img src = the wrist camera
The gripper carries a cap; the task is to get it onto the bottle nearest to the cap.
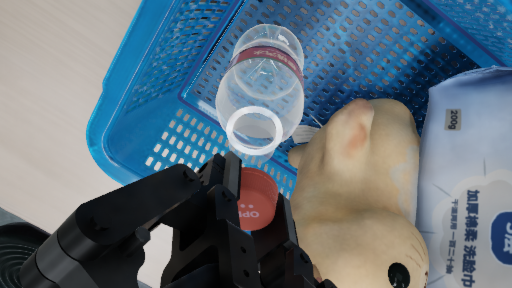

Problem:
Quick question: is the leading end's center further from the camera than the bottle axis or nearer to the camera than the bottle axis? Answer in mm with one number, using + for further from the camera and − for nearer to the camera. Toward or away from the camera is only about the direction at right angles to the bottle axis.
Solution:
11.6
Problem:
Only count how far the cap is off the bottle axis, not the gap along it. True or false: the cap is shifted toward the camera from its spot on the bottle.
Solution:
False
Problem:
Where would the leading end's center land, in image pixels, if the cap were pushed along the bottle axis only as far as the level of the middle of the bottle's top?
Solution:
(256, 150)
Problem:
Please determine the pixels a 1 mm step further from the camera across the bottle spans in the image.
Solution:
1.5
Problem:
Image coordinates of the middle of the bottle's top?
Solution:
(254, 132)
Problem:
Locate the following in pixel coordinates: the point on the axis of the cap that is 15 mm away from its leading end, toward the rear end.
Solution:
(244, 211)
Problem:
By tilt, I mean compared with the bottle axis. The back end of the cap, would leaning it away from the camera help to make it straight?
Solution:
No
